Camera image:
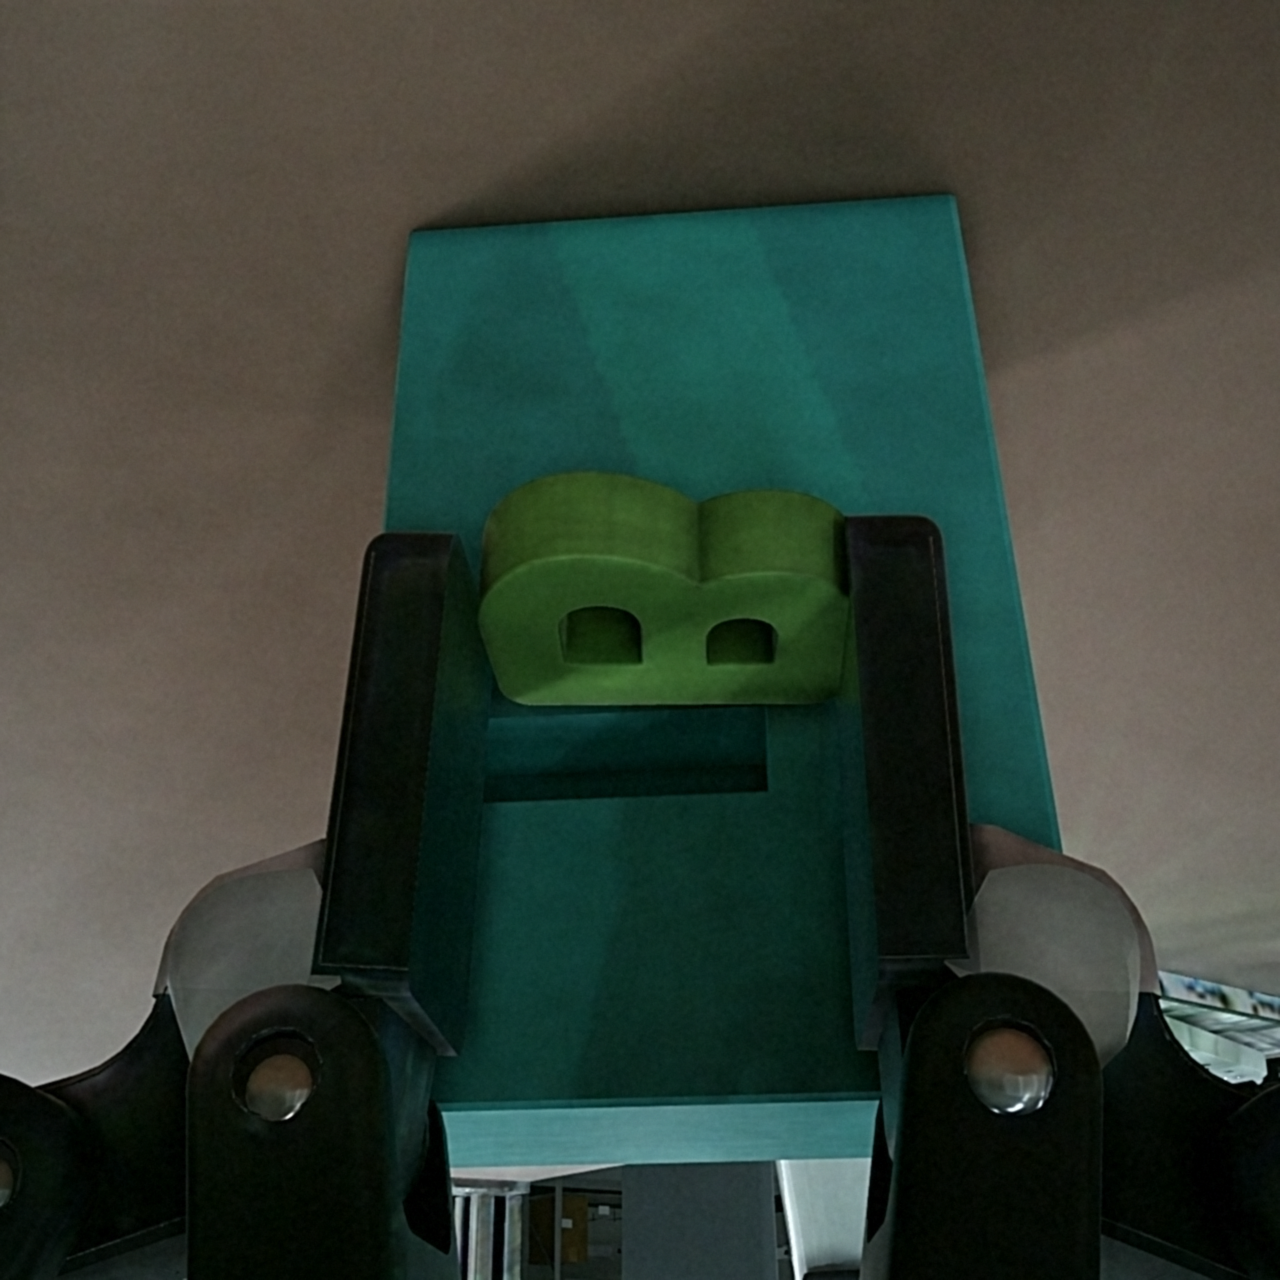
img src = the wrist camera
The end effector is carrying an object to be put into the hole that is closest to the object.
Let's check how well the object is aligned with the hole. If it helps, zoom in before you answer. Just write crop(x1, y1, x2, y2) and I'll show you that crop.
crop(280, 310, 1020, 1050)
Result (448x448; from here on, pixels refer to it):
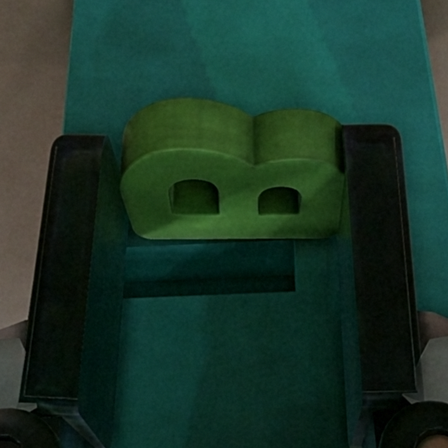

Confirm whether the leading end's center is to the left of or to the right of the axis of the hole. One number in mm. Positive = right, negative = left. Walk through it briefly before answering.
Leading end at (237, 215), hole at (196, 269)
Gap along the axis ≈ 10.4 mm
Pushed straight in, it lands at (240, 243)
Its miss has a component of 48.2 px right
Scale that way ≈ 6.15 px/mm
Offset = 48.2 / 6.15 = 7.8 mm
Answer: +7.8

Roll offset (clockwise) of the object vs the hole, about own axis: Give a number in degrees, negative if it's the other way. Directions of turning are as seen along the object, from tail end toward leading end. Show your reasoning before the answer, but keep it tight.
Across its leading end, its midline runs from (139, 216) to (334, 215)
Matched to the hole, that would run from (139, 217) to (334, 213)
So it's rolled about 1° clockwise
Answer: +1

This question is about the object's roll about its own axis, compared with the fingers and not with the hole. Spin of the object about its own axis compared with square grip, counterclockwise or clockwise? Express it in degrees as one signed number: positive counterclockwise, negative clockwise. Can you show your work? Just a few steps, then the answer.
Across its leading end, its midline runs from (139, 216) to (334, 215)
Square in the fingers, that would run from (139, 216) to (334, 215)
So it's rolled about 0°
Answer: 0

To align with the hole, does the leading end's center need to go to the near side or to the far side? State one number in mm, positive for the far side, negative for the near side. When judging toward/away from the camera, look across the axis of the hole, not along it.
-2.9

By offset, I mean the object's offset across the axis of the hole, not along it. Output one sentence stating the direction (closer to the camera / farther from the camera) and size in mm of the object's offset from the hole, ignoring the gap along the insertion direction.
The object is 2.9 mm farther from the camera.

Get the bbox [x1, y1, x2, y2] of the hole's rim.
[97, 239, 297, 299]

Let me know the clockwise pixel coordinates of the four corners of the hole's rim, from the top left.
(100, 248), (294, 239), (297, 291), (97, 299)

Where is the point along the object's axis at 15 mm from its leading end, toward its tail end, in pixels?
(236, 163)

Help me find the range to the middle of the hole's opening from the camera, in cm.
13.4 cm

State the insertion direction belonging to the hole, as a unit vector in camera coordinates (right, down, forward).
[0.08, 0.46, 0.88]

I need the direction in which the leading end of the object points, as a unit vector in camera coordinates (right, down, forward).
[0.02, 0.49, 0.87]

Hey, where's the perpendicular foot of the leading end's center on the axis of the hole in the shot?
(189, 242)

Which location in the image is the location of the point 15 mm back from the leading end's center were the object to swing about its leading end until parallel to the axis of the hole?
(230, 166)

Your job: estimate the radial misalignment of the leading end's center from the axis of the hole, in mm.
8.4
